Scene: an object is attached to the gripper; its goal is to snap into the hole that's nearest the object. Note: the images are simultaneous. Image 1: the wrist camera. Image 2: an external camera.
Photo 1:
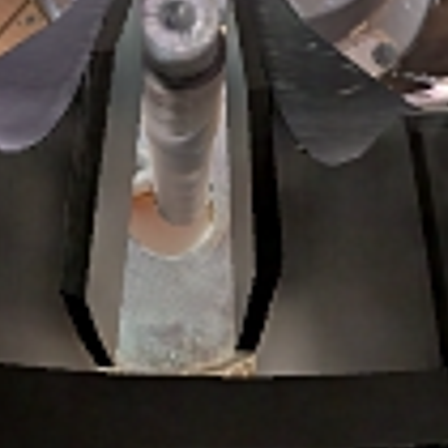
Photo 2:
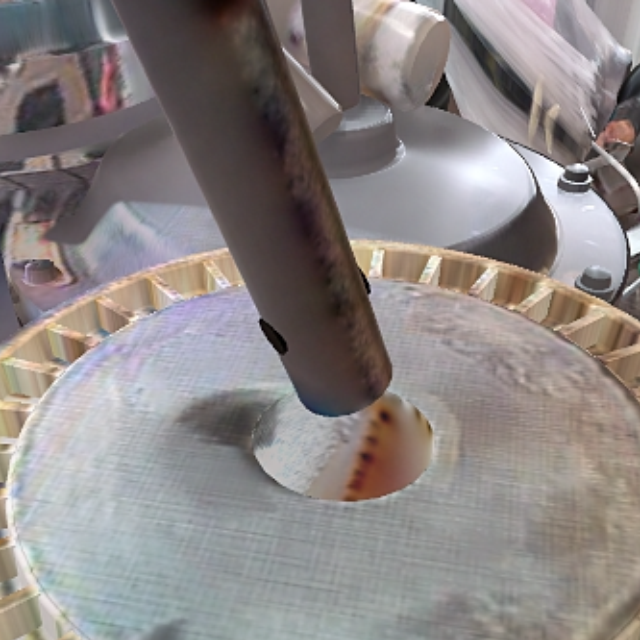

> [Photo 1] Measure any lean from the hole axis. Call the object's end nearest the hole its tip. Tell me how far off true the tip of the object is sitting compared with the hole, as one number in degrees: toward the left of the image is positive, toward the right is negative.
-19°

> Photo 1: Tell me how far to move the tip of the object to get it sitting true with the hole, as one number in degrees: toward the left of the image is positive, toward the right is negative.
19°
